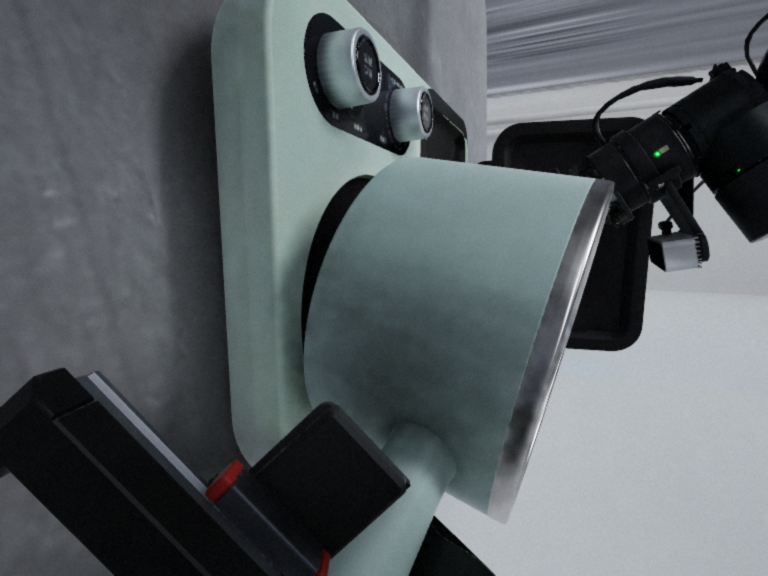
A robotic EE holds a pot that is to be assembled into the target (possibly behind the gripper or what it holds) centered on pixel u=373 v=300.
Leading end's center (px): (392,297)
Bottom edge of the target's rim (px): (365,423)
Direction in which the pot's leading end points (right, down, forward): [-0.86, -0.27, 0.44]
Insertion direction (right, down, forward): [-0.91, -0.05, 0.41]
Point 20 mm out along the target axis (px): (402,302)
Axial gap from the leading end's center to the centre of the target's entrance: 23 mm
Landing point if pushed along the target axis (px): (356,294)
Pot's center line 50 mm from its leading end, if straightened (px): (481,303)
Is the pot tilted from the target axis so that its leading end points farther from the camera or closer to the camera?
Farther
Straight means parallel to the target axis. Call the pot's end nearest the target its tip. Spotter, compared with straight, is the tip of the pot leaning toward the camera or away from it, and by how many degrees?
Away from the camera, 2°
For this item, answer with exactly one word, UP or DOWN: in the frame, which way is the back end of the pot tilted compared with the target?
DOWN
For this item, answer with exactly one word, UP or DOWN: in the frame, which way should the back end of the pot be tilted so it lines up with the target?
UP
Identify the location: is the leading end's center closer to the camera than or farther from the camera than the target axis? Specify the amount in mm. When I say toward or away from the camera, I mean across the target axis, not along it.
Closer, 24 mm
